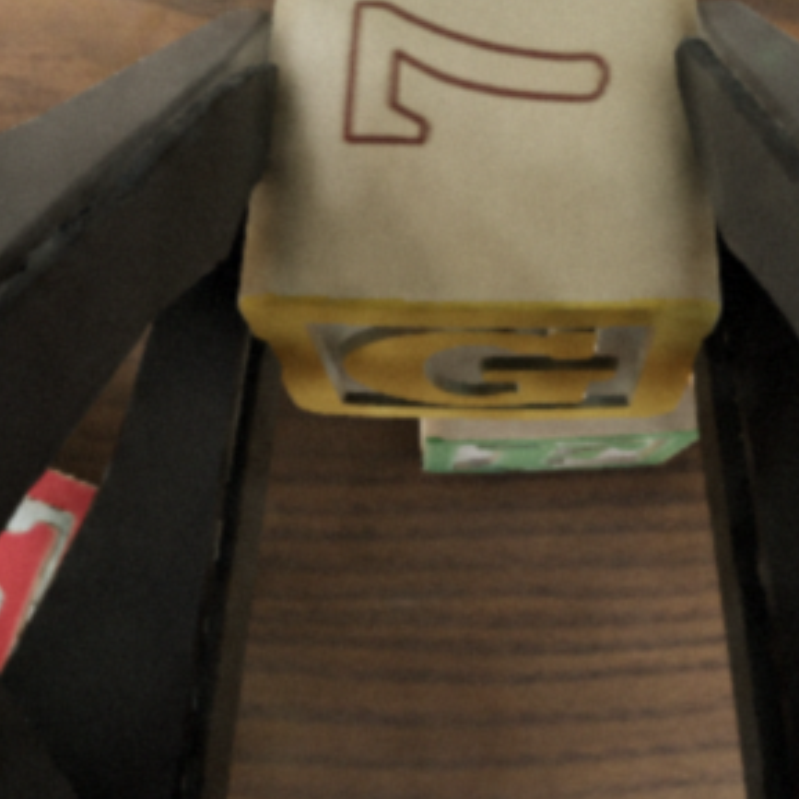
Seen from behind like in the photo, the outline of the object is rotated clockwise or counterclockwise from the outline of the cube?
clockwise
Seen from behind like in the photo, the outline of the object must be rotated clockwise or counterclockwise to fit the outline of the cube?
counterclockwise
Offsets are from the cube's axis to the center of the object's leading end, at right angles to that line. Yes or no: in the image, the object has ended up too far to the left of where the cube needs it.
Yes
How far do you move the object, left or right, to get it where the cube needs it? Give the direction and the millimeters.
10 mm right
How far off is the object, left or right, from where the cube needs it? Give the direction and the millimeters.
10 mm left
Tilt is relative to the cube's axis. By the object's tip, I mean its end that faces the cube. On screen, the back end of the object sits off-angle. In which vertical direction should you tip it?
Down
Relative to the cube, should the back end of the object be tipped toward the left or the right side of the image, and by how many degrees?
Toward the right side, 4 degrees
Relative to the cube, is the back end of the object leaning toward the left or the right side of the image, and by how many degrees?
Toward the left side, 4 degrees
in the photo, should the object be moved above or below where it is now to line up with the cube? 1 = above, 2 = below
1
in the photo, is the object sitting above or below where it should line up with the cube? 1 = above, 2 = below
2
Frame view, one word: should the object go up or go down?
up
